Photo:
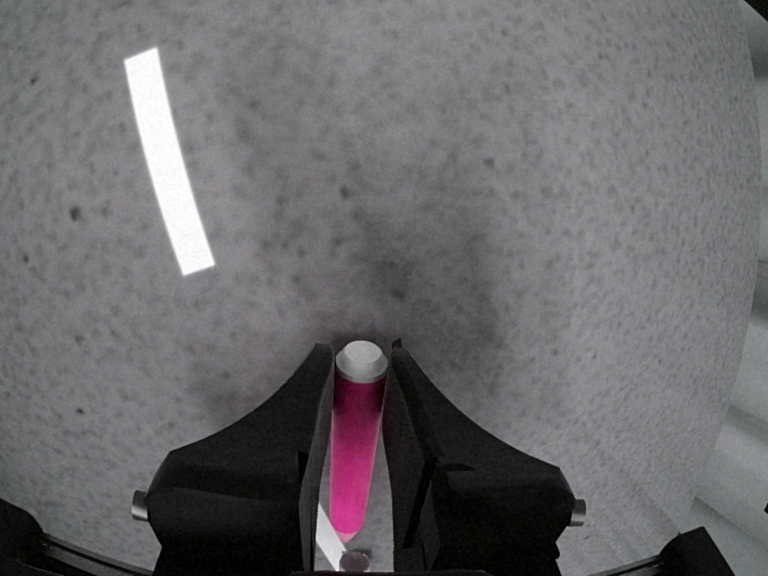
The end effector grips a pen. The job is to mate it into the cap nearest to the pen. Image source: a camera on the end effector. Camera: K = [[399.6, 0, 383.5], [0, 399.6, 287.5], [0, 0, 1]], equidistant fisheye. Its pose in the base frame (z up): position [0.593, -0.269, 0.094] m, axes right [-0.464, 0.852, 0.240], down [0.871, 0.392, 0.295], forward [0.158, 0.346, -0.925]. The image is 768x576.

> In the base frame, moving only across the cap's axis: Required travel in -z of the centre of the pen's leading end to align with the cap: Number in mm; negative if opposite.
-3.8

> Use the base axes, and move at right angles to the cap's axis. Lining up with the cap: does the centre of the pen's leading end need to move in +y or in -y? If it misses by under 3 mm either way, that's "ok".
+y

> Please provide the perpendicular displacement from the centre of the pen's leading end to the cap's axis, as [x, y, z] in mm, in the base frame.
[-1.9, 4.4, 3.8]

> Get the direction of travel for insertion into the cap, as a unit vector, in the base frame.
[0.92, 0.40, 0.00]

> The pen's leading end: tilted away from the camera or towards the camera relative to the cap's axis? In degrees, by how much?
Away, 12 degrees

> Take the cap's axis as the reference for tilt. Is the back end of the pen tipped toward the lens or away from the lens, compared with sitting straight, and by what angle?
Toward the lens, 12°

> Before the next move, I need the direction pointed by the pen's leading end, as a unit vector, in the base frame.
[0.89, 0.41, -0.20]

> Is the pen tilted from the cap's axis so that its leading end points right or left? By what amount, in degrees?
Left, 1 degree

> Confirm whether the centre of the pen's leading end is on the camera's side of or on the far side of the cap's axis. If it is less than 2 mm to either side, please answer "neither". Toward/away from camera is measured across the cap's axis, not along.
Far side

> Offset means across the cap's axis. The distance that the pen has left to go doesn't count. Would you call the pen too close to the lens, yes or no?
No

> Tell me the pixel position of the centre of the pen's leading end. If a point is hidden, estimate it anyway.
(345, 539)

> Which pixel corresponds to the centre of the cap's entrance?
(354, 562)

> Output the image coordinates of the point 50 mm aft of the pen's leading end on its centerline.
(349, 487)

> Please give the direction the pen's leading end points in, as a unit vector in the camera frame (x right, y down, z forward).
[-0.11, 0.88, 0.47]

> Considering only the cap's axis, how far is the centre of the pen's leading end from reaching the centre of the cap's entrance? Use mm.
16.9 mm

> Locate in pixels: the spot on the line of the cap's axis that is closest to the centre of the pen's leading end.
(356, 544)

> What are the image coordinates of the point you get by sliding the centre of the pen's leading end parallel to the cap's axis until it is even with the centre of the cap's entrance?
(344, 558)

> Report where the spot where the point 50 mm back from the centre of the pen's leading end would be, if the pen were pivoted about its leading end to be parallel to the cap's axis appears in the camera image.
(348, 469)

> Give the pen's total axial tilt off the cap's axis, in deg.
12 degrees
